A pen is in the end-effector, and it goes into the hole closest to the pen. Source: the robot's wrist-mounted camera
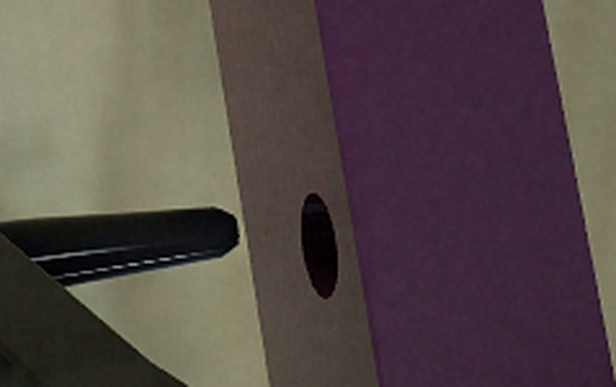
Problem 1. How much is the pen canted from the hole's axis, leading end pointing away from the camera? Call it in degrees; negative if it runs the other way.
0
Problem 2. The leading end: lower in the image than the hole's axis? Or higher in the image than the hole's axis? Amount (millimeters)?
Higher, 2.9 mm
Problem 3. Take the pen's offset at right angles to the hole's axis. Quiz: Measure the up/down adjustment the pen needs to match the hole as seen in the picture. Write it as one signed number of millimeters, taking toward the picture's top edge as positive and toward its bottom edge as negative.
-2.9 mm
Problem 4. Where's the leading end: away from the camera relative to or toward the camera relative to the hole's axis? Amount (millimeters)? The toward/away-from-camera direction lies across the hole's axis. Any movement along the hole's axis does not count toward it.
Away, 4.0 mm
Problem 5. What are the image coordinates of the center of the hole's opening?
(318,246)
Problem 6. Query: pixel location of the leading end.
(234,230)
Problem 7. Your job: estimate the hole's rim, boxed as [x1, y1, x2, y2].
[300, 192, 338, 299]
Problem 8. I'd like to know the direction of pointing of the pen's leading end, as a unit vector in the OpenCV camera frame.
[0.96, -0.11, 0.27]
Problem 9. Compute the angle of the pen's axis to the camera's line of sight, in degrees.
75 deg
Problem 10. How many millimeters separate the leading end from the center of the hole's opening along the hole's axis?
8.2 mm
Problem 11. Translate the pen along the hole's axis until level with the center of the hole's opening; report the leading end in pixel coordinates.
(304,221)
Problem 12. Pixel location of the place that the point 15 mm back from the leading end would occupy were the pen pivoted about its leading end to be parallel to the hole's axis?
(102,247)
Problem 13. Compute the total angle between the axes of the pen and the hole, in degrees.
0 deg
